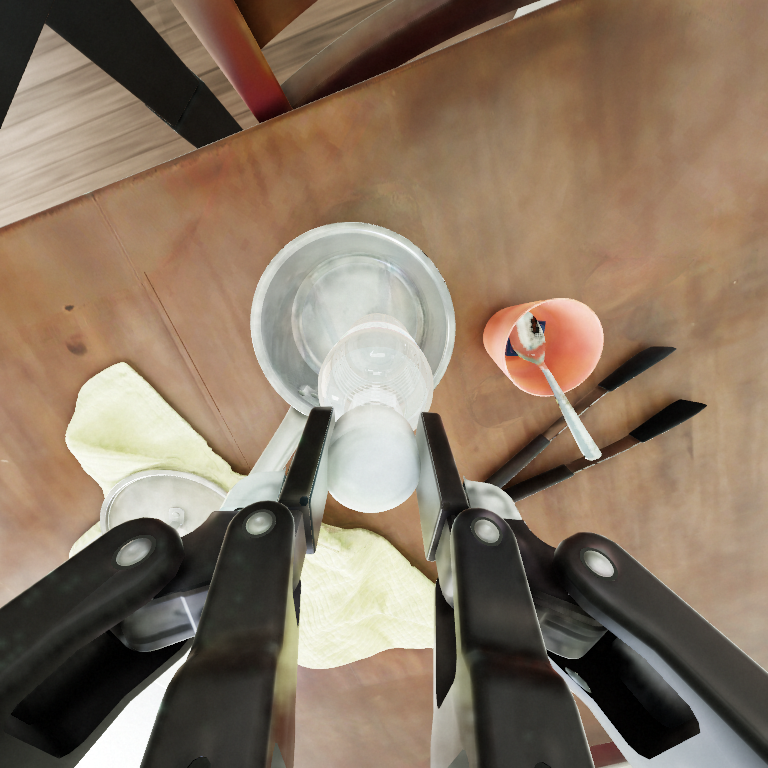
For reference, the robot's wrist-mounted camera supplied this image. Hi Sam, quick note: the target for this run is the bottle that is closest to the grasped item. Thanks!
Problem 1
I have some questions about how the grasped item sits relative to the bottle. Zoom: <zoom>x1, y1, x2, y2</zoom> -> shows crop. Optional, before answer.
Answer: <zoom>280, 350, 450, 520</zoom>
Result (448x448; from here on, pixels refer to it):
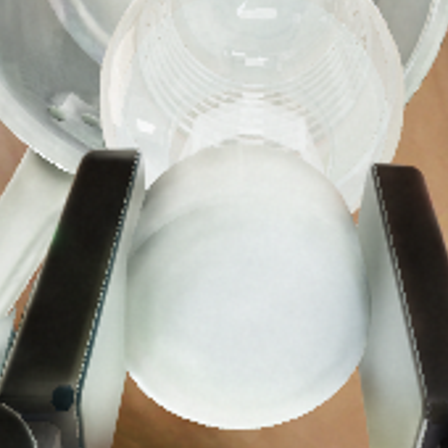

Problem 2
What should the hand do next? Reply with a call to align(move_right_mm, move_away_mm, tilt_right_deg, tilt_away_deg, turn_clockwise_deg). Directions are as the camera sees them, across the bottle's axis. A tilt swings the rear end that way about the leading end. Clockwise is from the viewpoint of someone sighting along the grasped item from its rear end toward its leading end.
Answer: align(0.4, 1.6, -1, 1, 0)

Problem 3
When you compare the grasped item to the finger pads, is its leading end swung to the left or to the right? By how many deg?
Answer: 0 degrees
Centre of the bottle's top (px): (248, 197)
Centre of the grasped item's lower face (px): (242, 251)
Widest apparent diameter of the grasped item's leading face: 231 px
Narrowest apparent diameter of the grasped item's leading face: 208 px
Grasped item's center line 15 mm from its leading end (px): (241, 314)
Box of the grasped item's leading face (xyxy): [126, 142, 357, 351]
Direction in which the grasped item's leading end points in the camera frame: [-0.03, -0.27, 0.96]
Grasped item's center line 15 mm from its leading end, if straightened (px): (239, 316)
